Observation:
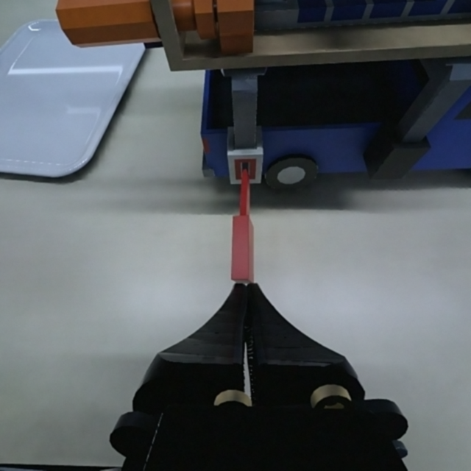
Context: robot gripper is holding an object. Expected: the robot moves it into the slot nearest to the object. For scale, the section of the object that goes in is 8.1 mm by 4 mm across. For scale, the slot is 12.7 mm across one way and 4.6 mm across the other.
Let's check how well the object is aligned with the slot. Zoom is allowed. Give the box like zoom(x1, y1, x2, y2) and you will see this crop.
zoom(200, 130, 300, 230)
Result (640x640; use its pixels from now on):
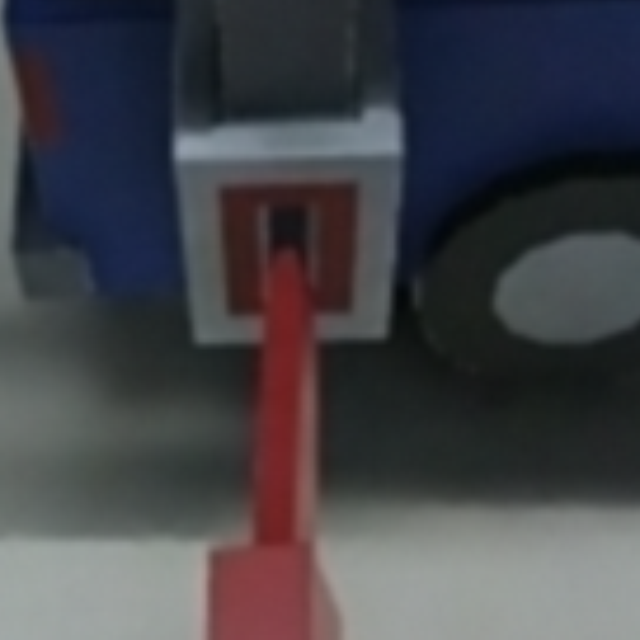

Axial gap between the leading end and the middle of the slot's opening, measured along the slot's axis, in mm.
3.8 mm

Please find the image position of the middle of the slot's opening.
(289, 252)

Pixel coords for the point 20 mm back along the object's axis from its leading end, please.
(290, 440)

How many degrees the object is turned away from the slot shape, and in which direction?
11° counterclockwise

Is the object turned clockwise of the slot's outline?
No.

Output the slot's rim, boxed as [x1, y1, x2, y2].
[264, 208, 314, 292]

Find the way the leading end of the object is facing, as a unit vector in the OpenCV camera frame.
[0.02, -0.95, 0.32]

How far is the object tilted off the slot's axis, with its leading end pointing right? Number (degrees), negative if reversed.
1

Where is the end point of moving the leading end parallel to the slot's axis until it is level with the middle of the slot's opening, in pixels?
(291, 235)

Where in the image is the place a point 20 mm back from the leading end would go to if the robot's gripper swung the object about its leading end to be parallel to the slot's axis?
(294, 432)

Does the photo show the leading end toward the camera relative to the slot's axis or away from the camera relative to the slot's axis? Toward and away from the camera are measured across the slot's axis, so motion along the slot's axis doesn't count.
Toward

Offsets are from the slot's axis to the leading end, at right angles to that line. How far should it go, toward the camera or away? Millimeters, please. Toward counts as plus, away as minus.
-2.6 mm

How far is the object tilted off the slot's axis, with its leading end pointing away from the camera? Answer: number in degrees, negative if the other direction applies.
-4

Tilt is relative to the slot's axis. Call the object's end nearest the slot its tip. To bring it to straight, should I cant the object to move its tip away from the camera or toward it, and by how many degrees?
Tip away from the camera, 4°

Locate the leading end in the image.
(291, 265)

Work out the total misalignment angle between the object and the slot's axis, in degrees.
4
